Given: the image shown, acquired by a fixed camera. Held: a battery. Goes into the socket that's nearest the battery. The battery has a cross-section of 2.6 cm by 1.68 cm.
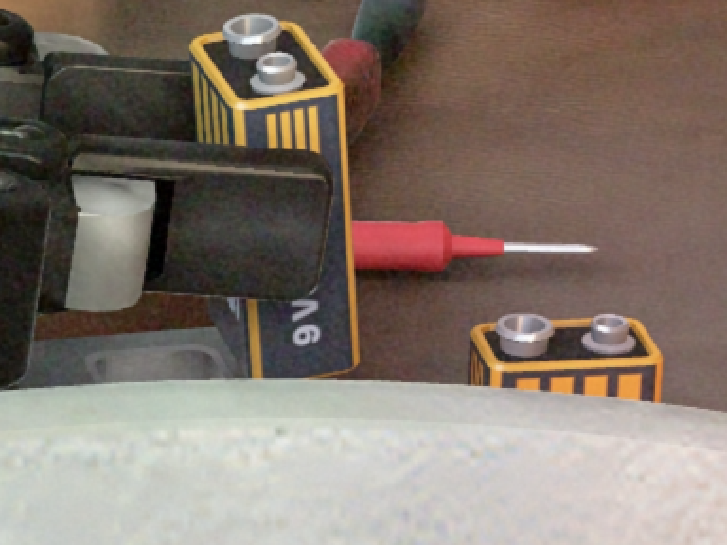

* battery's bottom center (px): [284, 341]
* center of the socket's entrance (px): [169, 388]
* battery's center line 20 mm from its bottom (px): [275, 219]
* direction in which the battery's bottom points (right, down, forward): [0.07, 0.88, 0.46]
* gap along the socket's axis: 7.5 mm
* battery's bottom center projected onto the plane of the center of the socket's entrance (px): [282, 388]
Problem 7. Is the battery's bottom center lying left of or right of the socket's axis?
right
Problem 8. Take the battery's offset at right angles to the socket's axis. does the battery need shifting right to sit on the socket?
no
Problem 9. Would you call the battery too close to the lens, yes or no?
No
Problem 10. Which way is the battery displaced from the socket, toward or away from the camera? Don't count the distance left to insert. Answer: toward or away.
away
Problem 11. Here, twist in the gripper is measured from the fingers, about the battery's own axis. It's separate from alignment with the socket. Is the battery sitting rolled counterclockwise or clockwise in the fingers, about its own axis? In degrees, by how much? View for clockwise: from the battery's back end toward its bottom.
7° counterclockwise
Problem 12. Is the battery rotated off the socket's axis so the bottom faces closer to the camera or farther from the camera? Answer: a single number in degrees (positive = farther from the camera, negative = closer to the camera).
5
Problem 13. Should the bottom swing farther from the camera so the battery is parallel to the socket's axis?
no
